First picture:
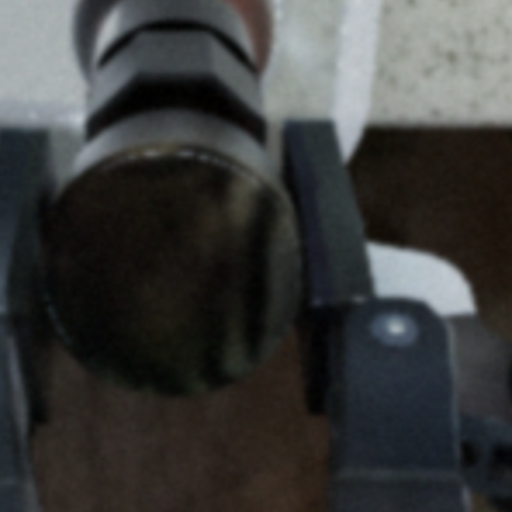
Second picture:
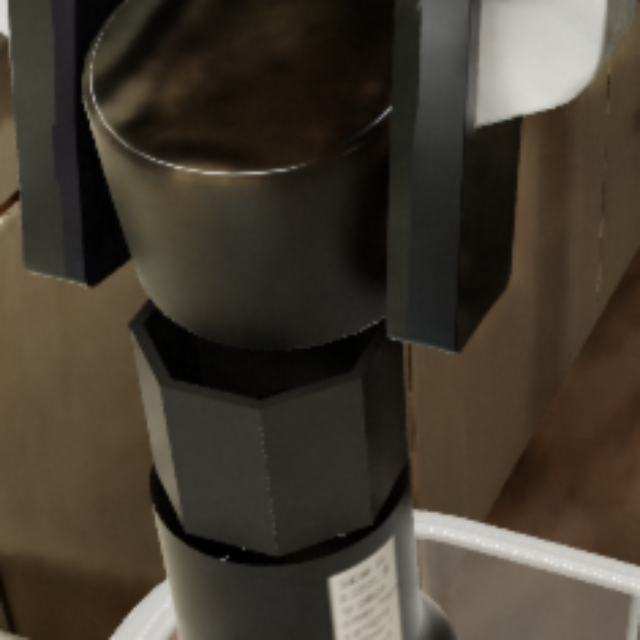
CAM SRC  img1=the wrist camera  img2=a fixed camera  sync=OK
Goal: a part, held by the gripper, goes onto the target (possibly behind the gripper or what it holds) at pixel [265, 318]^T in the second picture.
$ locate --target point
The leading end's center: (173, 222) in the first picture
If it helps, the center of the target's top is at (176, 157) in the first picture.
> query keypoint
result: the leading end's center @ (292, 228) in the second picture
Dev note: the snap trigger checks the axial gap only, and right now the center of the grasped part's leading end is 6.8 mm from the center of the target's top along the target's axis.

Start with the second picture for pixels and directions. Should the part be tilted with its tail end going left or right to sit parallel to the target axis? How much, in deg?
5° right
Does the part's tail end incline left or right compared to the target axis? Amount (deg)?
5° left
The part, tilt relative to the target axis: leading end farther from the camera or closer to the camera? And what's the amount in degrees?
10° farther
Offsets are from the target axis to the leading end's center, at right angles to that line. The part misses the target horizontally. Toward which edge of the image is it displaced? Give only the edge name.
right
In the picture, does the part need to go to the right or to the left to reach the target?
It needs to go to the left.
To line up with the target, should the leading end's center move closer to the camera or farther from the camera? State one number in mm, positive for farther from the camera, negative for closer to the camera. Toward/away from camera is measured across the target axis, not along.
-6
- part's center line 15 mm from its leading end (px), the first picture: (172, 253)
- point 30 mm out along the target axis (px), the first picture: (177, 254)
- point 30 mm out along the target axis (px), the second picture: (236, 77)
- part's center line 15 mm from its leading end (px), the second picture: (271, 128)
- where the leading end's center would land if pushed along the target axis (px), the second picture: (297, 278)
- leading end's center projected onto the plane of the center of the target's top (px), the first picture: (173, 202)
